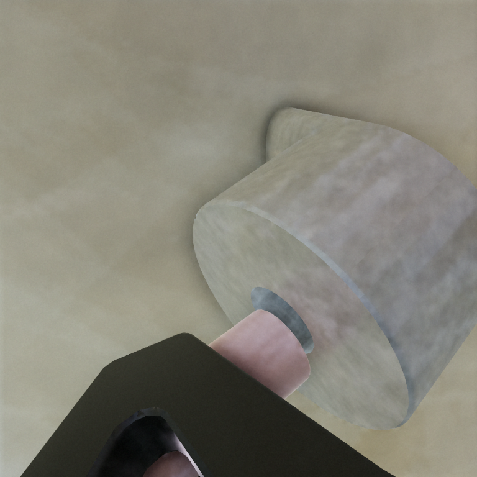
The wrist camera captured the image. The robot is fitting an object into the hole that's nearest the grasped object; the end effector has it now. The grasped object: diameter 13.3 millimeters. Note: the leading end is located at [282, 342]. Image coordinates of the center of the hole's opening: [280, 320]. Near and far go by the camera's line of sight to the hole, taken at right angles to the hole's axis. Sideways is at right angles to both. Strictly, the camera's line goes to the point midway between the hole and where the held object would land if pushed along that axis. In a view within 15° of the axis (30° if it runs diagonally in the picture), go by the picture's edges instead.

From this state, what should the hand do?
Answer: Tilt the object's rear end 5° toward the bottom of the picture, pivoting on its leading end. Shift the object 2.7 mm toward the top of the picture. Then push it straight in.
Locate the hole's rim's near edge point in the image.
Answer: [292, 307]
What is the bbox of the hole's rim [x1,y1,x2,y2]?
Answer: [250, 286, 313, 353]
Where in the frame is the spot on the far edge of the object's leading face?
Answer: [272, 351]
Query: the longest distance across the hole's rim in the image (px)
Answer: 86
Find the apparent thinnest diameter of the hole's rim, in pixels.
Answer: 32
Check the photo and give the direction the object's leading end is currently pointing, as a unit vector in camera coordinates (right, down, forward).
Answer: [0.78, -0.48, 0.40]
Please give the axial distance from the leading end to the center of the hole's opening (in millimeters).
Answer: 2.5
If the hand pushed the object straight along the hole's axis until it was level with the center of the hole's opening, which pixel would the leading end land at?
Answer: [292, 332]
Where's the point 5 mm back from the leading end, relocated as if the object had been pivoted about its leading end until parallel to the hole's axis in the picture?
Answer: [260, 363]
